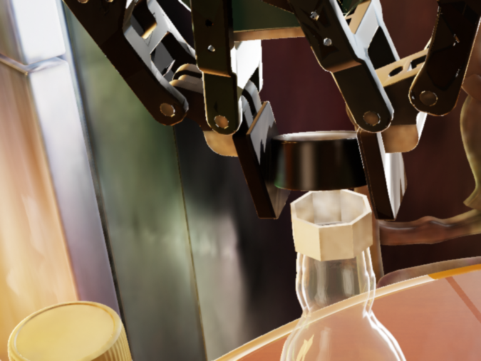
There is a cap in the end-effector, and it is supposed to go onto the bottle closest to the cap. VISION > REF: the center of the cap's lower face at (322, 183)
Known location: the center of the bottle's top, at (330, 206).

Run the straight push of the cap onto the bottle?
No. Tilt the cap's rear end 18.5° nearer to the camera, pivoting on its bottom. Shift the cap 0.21 cm to the right and 0.22 cm further from the camera. Then slide it straight on.
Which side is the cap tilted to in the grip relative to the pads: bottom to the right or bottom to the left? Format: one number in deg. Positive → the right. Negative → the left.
-0.8
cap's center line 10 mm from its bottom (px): (321, 155)
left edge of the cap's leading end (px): (272, 186)
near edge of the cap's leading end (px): (323, 192)
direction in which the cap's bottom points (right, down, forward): [0.06, 0.99, 0.15]
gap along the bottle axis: 1.06 cm
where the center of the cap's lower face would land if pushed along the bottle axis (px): (324, 210)
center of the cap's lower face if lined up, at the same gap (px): (328, 180)
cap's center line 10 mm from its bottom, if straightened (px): (321, 158)
